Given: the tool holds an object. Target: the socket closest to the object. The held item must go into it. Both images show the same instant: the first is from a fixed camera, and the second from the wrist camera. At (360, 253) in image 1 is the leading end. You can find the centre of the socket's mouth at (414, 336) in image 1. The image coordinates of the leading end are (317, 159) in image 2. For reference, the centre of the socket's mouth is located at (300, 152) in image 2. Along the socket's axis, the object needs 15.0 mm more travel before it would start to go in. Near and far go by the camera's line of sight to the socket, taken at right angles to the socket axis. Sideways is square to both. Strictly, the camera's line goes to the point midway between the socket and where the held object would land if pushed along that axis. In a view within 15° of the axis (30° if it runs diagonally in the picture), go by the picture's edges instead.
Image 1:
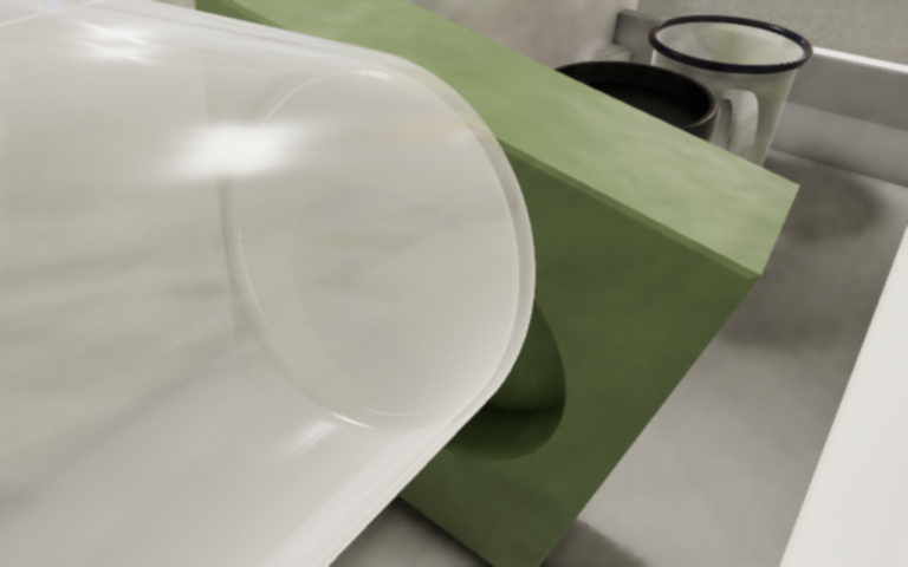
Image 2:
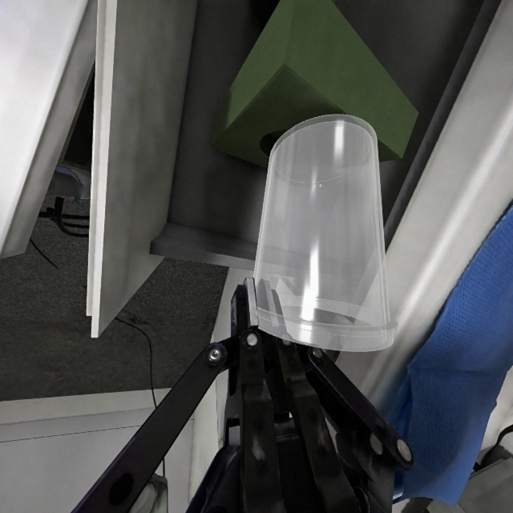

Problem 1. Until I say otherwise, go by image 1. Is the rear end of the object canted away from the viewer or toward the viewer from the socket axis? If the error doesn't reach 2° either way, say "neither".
toward
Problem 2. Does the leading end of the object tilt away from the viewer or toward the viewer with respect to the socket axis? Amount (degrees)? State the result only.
away, 16°
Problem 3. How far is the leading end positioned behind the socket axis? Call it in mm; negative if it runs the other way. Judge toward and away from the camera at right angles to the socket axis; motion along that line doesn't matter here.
-28
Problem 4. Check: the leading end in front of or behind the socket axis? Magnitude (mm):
in front, 28 mm
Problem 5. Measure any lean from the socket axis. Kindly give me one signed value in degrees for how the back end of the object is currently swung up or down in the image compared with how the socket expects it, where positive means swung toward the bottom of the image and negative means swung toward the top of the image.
-12°
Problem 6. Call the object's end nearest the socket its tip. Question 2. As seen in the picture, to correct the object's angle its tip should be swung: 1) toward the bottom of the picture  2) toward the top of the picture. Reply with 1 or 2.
2
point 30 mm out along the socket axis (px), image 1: (337, 414)
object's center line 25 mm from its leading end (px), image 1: (269, 281)
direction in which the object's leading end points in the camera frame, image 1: [0.51, -0.24, 0.83]
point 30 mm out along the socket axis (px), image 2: (293, 183)
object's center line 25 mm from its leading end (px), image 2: (316, 187)
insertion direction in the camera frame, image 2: [0.18, -0.95, -0.24]
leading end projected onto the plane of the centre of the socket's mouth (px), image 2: (322, 138)
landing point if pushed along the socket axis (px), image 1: (403, 219)
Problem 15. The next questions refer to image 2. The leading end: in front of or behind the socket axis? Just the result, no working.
in front
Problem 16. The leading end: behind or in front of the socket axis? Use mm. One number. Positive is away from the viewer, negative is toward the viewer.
-32
